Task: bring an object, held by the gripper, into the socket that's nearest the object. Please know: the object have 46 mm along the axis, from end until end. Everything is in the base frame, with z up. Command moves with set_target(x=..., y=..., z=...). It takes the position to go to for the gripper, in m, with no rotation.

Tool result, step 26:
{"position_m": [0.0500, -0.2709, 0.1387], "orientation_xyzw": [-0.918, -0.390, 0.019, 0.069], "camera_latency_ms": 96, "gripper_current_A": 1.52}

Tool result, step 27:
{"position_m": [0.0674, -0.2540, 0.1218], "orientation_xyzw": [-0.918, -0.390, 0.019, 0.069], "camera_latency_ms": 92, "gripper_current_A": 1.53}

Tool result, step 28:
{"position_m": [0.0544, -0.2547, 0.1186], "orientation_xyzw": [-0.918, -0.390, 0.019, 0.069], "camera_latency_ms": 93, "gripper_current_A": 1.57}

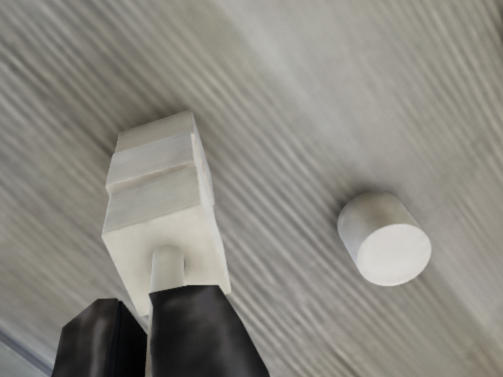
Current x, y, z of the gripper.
[0.0544, -0.2547, 0.1186]
